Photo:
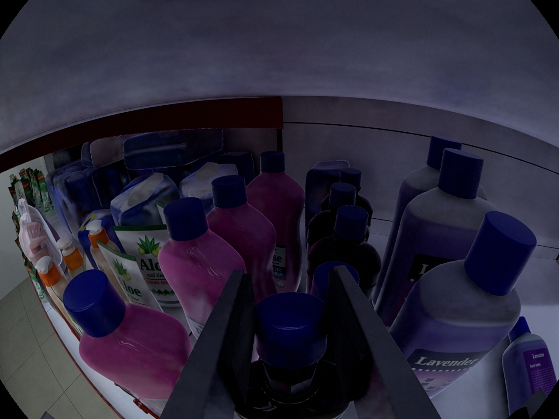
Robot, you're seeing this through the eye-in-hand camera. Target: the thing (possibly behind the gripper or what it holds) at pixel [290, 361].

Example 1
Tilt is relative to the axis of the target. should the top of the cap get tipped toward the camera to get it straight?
yes
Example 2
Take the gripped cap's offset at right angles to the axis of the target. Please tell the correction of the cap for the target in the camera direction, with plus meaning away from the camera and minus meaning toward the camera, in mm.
-4.2 mm
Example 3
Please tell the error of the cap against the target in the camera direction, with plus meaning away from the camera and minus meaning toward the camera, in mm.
+4.2 mm
